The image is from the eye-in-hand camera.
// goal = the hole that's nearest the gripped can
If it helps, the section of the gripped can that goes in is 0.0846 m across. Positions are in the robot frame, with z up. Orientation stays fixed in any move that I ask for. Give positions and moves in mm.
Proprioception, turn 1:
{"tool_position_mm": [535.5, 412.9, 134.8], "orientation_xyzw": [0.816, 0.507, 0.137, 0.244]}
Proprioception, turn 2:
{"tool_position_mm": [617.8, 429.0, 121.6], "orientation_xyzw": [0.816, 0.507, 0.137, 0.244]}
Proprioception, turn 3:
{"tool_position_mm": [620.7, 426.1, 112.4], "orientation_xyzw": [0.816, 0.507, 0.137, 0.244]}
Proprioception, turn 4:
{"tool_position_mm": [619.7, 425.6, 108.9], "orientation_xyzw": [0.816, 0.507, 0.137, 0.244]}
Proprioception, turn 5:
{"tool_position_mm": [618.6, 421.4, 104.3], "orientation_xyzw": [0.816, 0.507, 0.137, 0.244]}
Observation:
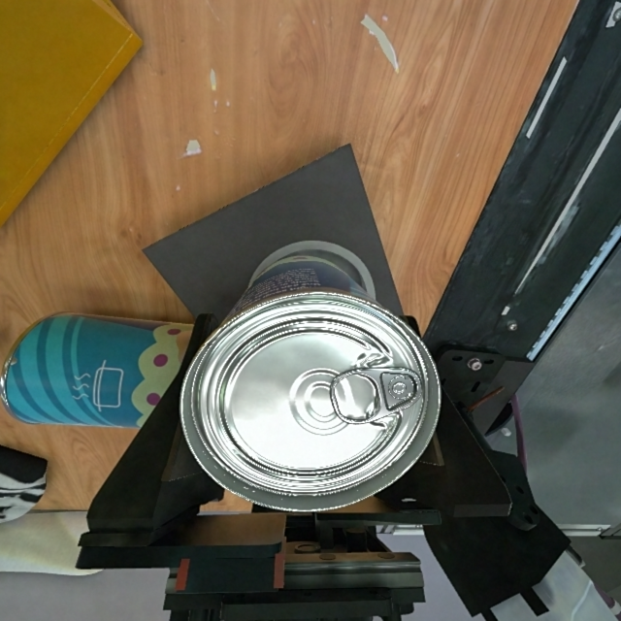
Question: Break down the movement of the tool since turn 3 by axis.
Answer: [-2.1, -4.7, -8.1]
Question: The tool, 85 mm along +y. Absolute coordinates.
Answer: [618.6, 506.4, 104.3]
